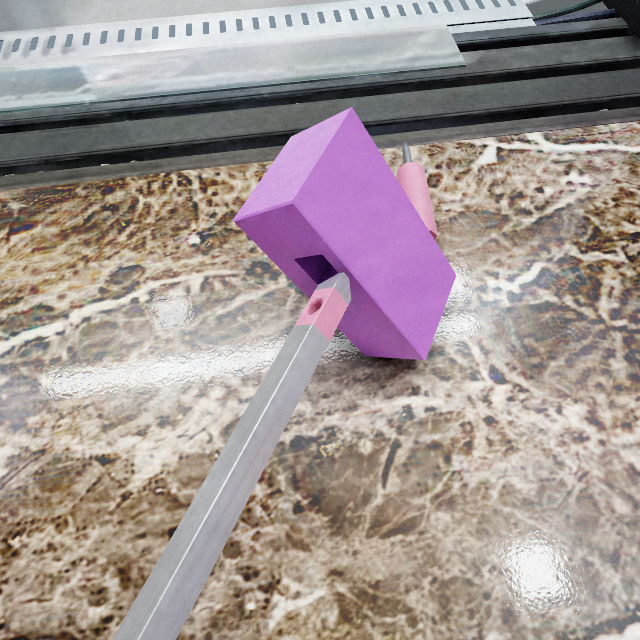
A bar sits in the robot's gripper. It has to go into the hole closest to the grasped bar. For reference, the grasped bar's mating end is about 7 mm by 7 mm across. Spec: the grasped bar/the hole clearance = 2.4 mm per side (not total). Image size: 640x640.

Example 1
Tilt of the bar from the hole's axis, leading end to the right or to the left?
right

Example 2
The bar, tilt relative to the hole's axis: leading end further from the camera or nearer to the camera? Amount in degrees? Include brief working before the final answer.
If it were straight, the bar would be seen about 59° from end-on
It's seen about 54° from end-on
Its tail end leans 59 - 54 = 5° nearer to the camera, so its leading end points further from the camera
Answer: 5° further

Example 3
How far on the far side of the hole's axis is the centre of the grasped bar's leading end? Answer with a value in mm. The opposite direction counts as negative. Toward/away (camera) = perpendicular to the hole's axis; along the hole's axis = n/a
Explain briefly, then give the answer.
Leading end at (343, 275), hole at (319, 270)
Gap along the axis ≈ 2.2 mm
Pushed straight in, it lands at (346, 269)
Its miss has a component of 13.3 px nearer to the camera
Scale that way ≈ 1.88 px/mm
Offset = 13.3 / 1.88 = 7.1 mm
Answer: -7.1

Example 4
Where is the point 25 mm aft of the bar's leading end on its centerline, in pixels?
(302, 350)

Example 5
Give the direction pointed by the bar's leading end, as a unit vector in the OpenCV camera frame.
[0.42, -0.76, 0.50]

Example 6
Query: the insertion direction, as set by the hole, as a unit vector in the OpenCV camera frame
[0.41, -0.81, 0.41]

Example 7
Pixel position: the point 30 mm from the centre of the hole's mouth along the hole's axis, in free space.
(270, 359)

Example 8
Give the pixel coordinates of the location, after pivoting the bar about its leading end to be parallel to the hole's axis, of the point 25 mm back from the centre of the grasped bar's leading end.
(303, 354)

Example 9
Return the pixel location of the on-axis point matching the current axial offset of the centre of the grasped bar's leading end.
(316, 276)

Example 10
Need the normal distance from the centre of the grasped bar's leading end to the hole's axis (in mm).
9.7
